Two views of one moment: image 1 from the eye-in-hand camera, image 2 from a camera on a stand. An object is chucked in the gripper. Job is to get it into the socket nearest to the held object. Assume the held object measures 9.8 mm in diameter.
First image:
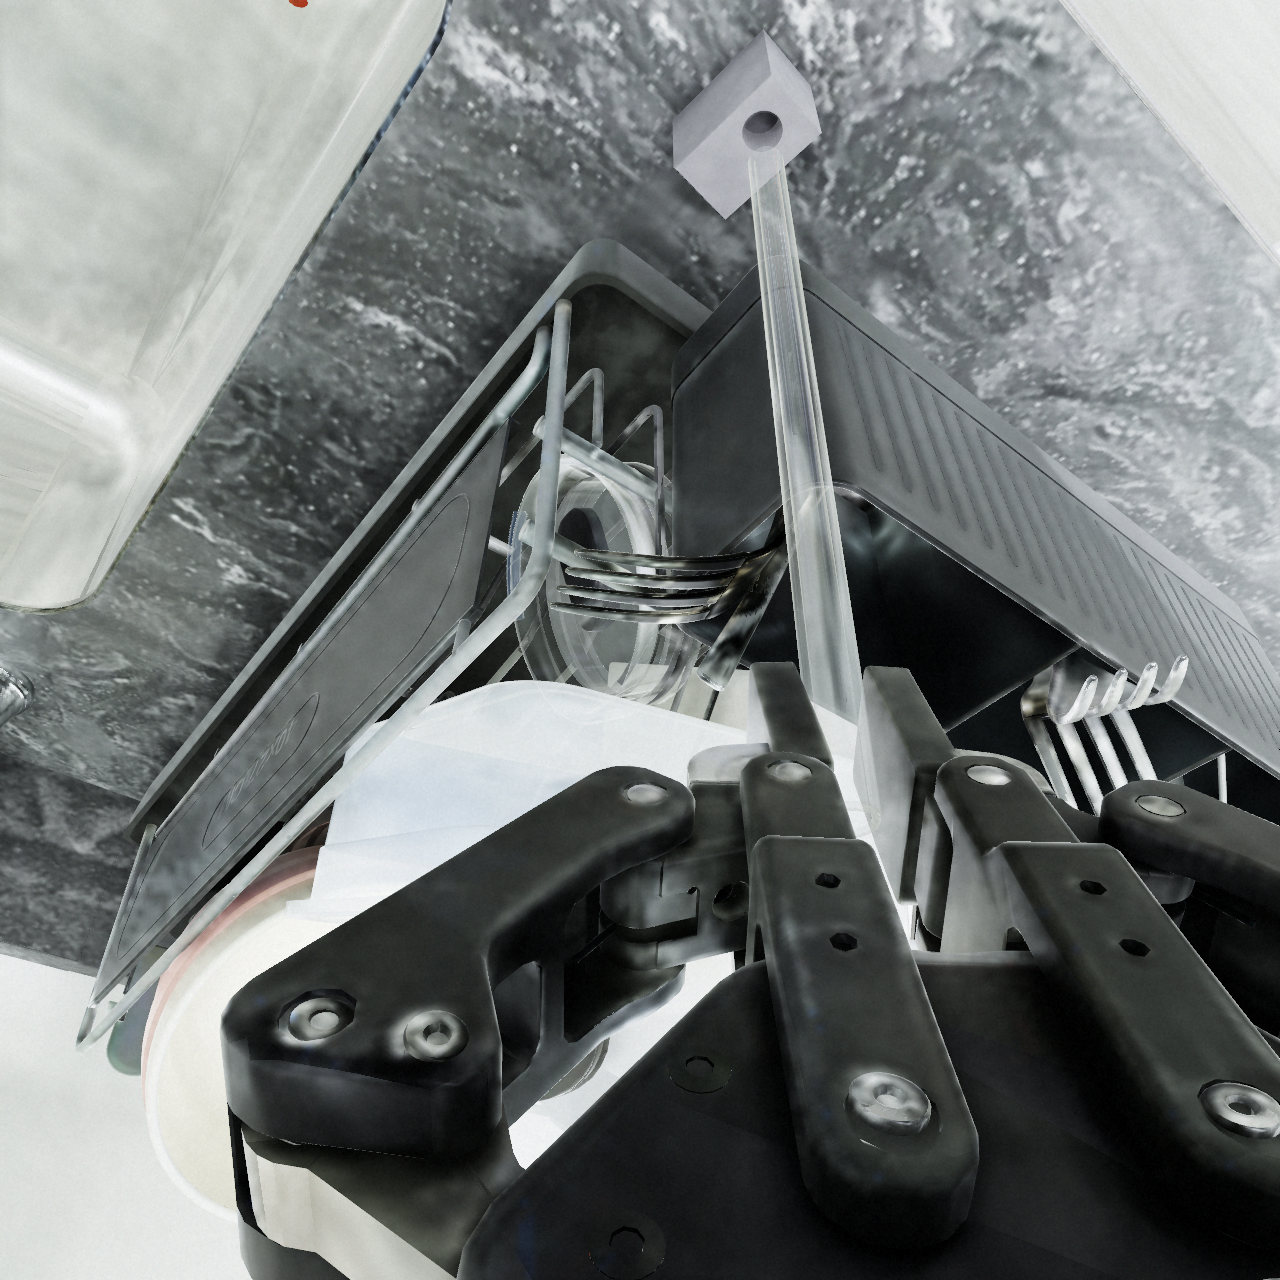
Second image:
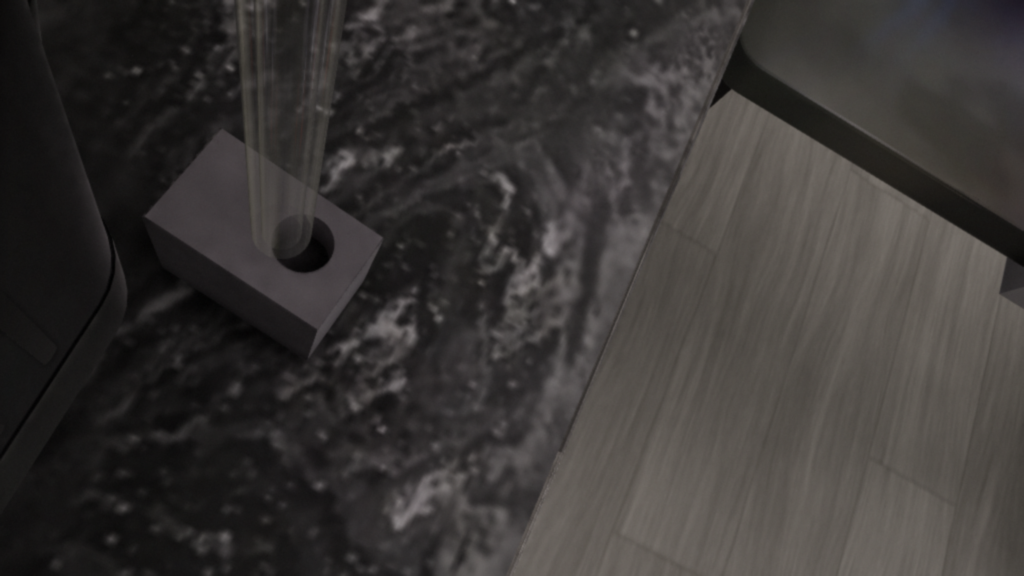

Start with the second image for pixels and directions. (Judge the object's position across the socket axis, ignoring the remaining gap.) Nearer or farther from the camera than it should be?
nearer
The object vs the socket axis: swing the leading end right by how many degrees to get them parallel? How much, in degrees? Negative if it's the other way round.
-1
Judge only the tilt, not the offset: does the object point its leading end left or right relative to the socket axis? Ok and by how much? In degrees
1 deg right
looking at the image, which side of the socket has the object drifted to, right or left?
left
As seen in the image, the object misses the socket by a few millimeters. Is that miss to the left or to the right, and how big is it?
To the left, 4 mm
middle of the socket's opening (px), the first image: (762, 131)
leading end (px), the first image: (765, 163)
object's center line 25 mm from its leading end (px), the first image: (771, 208)
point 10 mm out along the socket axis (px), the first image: (764, 147)
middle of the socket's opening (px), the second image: (303, 243)
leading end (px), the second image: (281, 231)
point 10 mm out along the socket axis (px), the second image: (306, 225)
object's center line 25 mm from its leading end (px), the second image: (283, 173)
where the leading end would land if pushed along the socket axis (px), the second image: (280, 249)
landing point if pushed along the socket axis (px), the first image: (763, 147)
